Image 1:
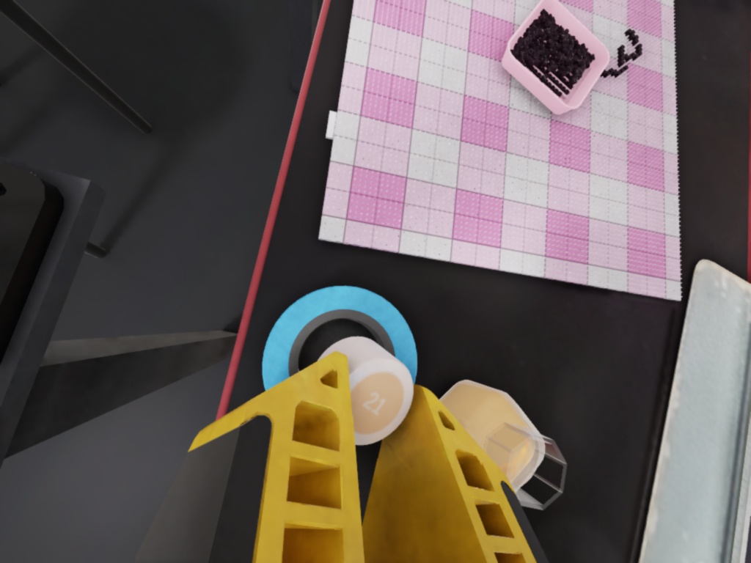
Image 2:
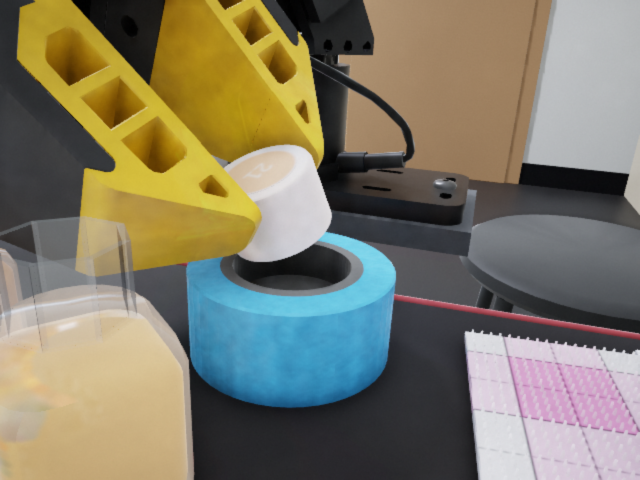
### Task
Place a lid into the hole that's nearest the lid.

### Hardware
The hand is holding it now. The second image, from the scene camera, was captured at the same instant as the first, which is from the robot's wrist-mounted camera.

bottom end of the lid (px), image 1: (350, 375)
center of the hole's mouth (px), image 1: (343, 363)
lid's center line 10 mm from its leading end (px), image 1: (362, 389)
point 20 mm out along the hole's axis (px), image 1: (351, 370)
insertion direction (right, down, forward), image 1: [-0.22, 0.13, 0.97]
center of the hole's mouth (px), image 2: (292, 263)
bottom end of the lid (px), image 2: (282, 228)
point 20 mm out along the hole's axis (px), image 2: (294, 196)
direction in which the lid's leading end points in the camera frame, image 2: [0.29, 0.77, 0.57]
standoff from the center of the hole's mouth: 10.6 mm
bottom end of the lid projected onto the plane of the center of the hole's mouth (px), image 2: (281, 264)
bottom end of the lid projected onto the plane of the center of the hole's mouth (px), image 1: (346, 370)
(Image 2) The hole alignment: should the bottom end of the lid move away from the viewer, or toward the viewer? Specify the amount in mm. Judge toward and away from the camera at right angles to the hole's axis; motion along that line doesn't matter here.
0.5 mm away
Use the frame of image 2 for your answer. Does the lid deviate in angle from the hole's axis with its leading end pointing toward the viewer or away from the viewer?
away
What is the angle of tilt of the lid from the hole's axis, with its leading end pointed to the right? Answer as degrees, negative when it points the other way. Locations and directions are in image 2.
20
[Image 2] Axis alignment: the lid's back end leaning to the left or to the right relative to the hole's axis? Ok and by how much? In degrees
20° left
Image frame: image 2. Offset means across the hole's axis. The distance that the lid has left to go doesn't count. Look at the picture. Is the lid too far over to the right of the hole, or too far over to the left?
left
